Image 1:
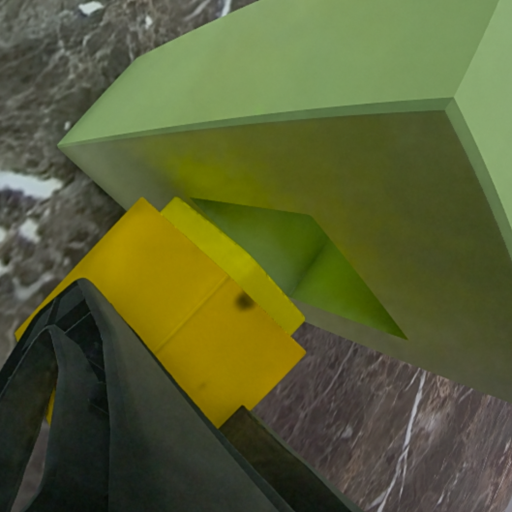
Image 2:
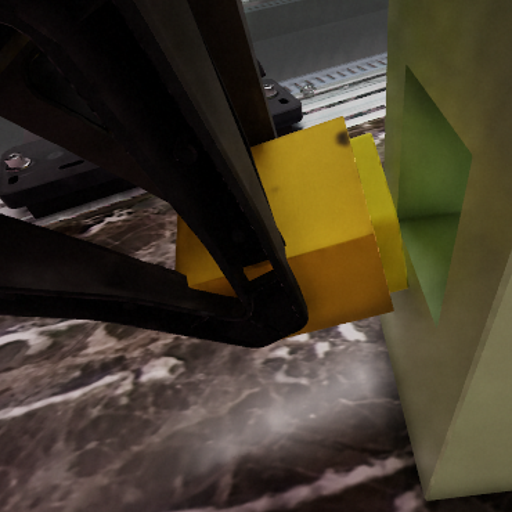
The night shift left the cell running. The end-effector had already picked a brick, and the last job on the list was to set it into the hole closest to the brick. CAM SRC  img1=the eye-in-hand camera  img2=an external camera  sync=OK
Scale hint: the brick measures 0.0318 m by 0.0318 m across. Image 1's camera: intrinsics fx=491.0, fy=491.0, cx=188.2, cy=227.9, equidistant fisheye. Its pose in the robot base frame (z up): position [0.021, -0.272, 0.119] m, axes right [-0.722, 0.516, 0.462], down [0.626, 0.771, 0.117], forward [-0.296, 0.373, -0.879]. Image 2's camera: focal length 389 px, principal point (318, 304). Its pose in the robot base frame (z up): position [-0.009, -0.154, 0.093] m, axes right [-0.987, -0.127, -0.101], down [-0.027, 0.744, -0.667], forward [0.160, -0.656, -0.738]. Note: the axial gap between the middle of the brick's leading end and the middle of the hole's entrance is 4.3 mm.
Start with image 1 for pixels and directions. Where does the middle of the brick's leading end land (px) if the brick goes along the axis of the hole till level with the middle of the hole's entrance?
(253, 240)
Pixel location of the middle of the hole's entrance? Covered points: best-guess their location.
(296, 266)
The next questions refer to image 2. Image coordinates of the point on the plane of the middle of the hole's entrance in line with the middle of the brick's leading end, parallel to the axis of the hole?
(410, 211)
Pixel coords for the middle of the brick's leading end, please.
(391, 214)
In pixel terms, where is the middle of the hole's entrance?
(421, 198)
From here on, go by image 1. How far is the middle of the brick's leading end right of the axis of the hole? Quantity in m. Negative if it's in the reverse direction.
-0.010
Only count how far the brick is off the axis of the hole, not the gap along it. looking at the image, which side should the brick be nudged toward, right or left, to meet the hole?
right
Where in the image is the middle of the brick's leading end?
(241, 257)
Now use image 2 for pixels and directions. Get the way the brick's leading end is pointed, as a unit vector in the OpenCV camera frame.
[0.95, -0.25, -0.18]
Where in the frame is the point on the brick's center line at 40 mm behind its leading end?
(226, 262)
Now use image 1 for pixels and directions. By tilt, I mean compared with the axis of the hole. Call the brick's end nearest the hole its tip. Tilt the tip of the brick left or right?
Left
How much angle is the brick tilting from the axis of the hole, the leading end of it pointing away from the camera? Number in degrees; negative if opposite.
-9
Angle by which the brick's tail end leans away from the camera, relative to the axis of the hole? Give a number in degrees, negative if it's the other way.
9
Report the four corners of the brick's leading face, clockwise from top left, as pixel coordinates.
(170, 191), (248, 252), (310, 323), (236, 260)
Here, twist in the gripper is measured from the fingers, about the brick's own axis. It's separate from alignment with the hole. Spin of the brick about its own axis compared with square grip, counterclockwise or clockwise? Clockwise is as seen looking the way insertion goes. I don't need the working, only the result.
clockwise
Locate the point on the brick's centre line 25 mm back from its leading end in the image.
(152, 350)
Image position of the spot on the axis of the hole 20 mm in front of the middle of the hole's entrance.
(235, 353)
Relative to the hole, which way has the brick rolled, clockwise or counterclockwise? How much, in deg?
clockwise, 14°
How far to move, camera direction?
2 mm toward the camera.
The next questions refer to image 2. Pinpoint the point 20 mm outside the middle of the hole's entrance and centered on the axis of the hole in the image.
(320, 212)
